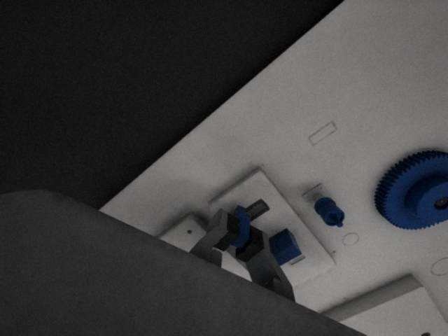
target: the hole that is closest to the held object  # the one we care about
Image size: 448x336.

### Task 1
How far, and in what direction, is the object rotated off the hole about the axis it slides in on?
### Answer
26 degrees counterclockwise

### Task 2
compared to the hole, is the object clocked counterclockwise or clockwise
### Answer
counterclockwise

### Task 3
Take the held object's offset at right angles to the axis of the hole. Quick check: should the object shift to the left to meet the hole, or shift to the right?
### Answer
It should shift to the right.

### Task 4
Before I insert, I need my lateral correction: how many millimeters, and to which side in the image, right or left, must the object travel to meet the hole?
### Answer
13.0 mm, right
